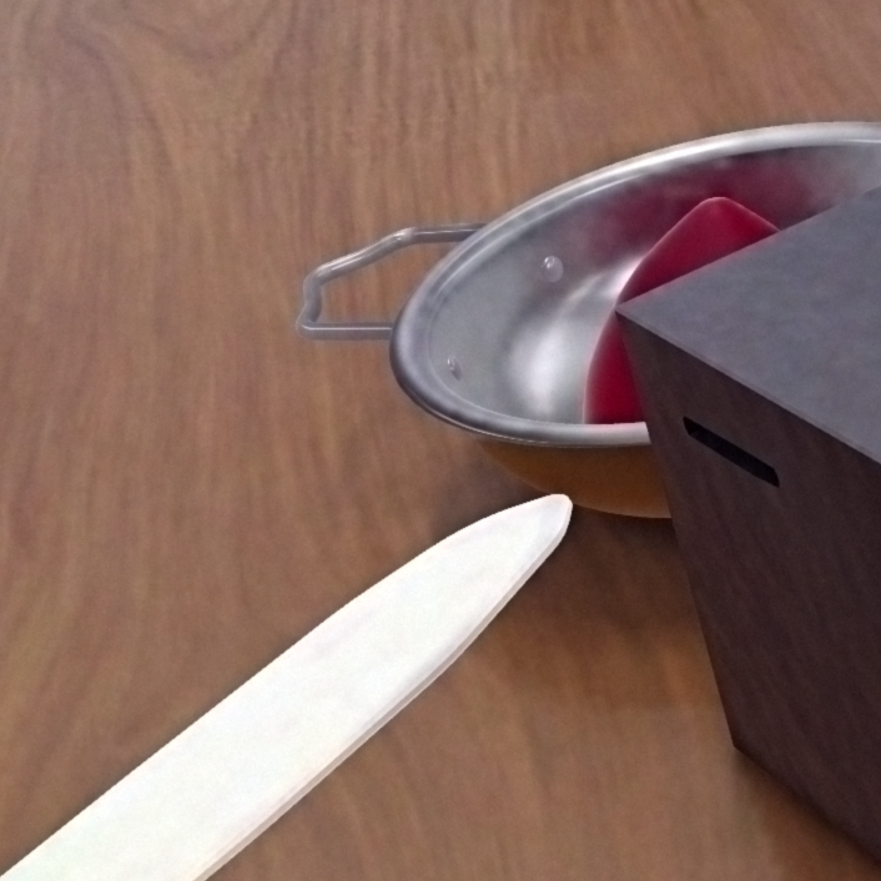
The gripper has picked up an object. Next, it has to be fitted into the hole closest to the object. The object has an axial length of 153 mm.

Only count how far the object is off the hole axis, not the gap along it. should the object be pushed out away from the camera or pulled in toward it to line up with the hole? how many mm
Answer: pushed out away from the camera, 16 mm
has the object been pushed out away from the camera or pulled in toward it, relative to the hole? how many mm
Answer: pulled in toward the camera, 16 mm
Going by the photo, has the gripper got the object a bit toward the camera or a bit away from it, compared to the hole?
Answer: A bit toward the camera, 16 mm.
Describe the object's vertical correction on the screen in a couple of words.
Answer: Move it down
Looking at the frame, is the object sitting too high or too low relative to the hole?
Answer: Too high
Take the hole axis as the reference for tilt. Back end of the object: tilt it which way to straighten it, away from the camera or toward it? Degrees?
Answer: Toward the camera, 8.2°
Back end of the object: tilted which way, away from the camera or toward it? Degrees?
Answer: Away from the camera, 8.2°
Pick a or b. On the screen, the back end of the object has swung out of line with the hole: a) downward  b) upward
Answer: a
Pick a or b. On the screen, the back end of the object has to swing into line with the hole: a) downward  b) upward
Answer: b
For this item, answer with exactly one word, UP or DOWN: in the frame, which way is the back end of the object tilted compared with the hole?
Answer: DOWN
